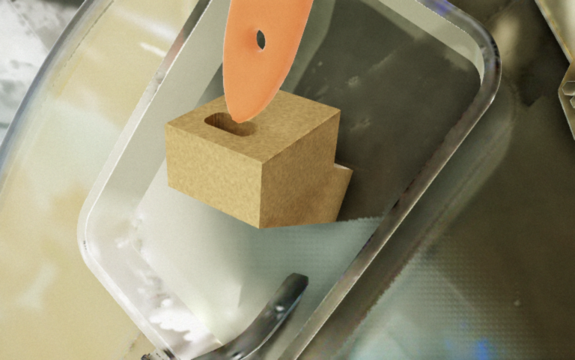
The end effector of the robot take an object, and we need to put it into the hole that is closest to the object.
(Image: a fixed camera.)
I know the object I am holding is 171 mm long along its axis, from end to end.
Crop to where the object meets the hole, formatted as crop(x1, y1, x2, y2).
crop(140, 0, 380, 240)
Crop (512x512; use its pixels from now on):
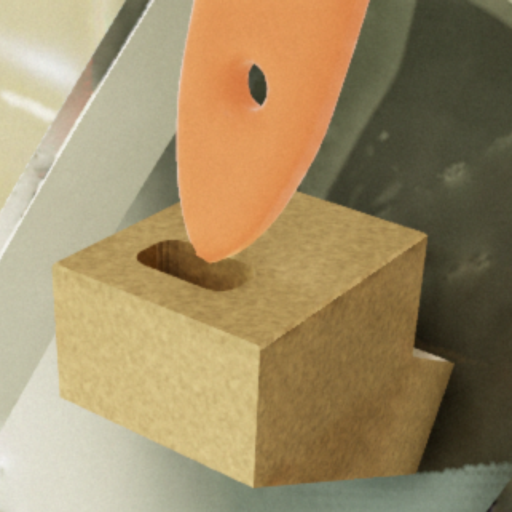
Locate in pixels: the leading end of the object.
(213, 256)
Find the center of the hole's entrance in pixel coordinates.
(195, 264)
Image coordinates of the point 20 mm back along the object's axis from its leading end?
(246, 127)
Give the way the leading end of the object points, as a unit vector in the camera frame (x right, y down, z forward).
[-0.27, 0.83, 0.49]
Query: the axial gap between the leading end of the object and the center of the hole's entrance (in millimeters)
2.6
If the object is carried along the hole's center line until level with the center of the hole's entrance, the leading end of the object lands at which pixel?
(212, 273)
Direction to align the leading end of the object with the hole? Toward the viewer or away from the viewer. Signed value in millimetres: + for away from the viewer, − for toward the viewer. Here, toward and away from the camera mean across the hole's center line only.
2.6
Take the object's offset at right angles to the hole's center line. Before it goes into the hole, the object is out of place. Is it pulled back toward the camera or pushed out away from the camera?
Pulled back
